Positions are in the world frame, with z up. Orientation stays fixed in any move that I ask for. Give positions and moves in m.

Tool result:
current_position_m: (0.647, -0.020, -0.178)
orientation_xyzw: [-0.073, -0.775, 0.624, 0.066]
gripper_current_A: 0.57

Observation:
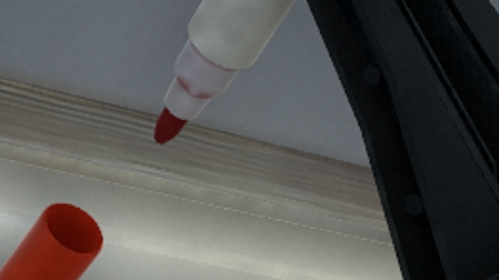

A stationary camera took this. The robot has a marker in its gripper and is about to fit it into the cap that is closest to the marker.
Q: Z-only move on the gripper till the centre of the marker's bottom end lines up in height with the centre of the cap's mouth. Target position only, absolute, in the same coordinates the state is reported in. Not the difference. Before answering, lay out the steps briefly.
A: Now at (0.647, -0.020, -0.178)
Move by (0.000, 0.000, -0.021)
x: 0.647 + 0.000 = 0.647
y: -0.020 + 0.000 = -0.020
z: -0.178 - 0.021 = -0.199
Answer: (0.647, -0.020, -0.199)
